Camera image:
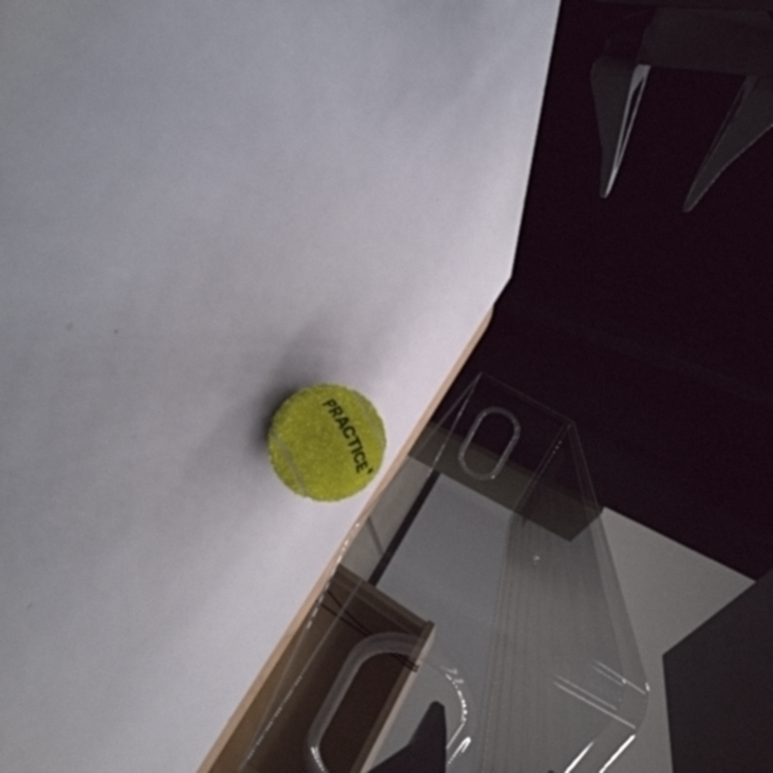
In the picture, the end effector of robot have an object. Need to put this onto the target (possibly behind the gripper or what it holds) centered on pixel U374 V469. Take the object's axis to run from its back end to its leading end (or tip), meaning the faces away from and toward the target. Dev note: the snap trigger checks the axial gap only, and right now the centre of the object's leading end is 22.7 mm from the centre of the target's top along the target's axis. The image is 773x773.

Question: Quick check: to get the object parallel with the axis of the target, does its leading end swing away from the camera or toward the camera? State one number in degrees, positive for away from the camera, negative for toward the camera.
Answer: 9
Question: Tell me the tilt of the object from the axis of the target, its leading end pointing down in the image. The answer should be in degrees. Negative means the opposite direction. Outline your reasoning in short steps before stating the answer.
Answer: Leading end at [411, 486]
50 mm back along its center line: [498, 536]
If it were straight, that would be at [500, 536]
The difference has a component of 0.9 px down in the image
At about 2.06 px/mm, that's 0.9 / 2.06 = 0.4 mm
Its back end leans asin(0.4 / 50) = 0° that way
Answer: 0
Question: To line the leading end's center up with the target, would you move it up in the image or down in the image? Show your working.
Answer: Leading end at [411, 486], target at [374, 469]
Gap along the axis ≈ 22.7 mm
Pushed straight on, it lands at [374, 466]
Its miss has a component of 2.9 px up in the image
Scale that way ≈ 1.86 px/mm
Offset = 2.9 / 1.86 = 1.6 mm
Answer: Down
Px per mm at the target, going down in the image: 1.9
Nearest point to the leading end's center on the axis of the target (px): [410, 489]
